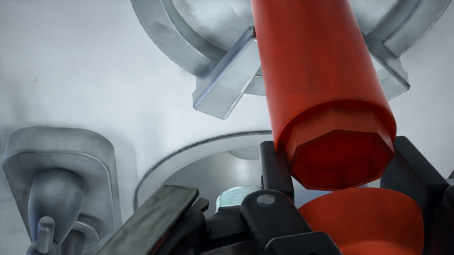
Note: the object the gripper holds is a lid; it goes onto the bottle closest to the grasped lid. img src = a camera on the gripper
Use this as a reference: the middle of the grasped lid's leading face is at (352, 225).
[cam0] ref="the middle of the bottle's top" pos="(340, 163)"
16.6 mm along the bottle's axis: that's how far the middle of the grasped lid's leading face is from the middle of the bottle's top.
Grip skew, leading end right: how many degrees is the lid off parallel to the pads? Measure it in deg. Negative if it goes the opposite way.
1
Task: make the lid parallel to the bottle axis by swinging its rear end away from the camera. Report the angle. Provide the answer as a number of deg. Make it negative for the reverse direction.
1
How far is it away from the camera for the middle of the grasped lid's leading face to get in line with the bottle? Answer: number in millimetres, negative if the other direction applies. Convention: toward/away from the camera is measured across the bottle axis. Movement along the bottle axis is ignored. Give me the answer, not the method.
-5
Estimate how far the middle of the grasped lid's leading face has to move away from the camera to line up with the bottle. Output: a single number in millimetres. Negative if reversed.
-5
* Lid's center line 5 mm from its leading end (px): (355, 242)
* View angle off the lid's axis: 60°
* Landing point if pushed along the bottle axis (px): (341, 173)
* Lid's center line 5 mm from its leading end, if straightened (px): (355, 242)
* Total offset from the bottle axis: 5 mm
